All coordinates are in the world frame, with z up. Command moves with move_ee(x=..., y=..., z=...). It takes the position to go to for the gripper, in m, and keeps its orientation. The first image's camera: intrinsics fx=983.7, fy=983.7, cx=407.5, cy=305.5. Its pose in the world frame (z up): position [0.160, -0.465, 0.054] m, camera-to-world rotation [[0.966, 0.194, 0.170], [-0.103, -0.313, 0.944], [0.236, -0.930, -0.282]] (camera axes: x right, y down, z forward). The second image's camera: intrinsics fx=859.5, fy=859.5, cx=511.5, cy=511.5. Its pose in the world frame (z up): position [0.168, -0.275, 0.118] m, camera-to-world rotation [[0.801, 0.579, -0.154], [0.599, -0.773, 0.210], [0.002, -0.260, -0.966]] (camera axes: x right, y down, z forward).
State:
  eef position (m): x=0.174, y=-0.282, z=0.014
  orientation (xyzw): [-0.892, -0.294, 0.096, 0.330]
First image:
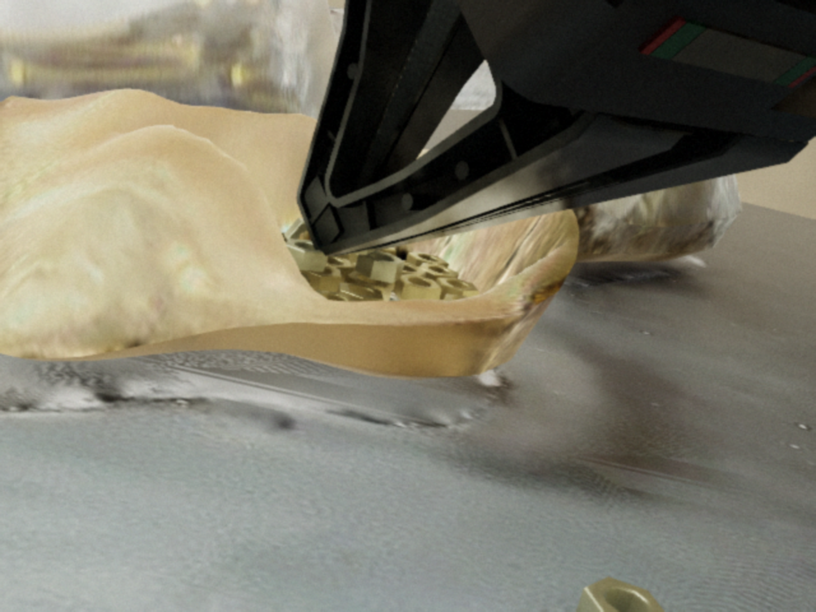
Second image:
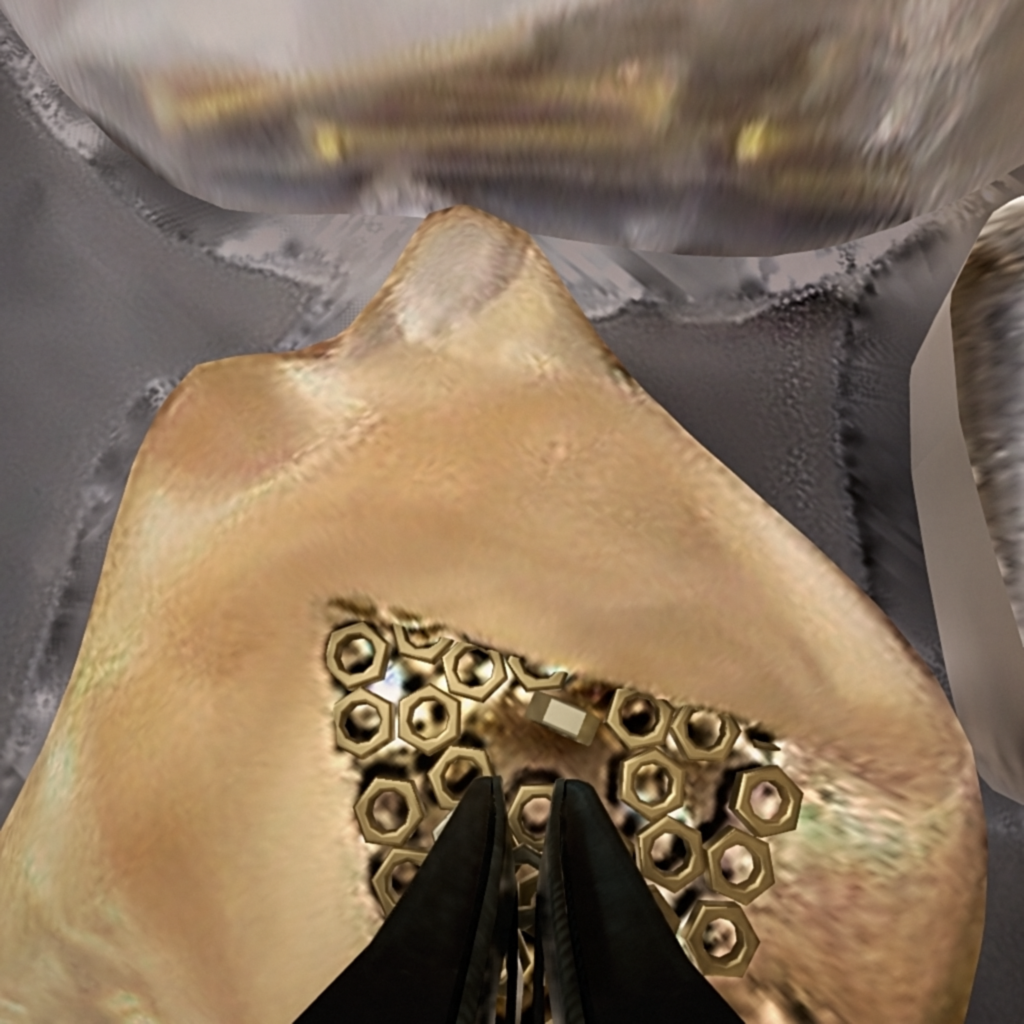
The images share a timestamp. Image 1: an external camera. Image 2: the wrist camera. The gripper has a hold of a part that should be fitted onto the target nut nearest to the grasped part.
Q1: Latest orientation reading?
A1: [-0.892, -0.294, 0.096, 0.330]
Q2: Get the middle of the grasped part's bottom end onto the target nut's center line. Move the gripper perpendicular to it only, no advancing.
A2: move_ee(x=0.177, y=-0.291, z=0.014)
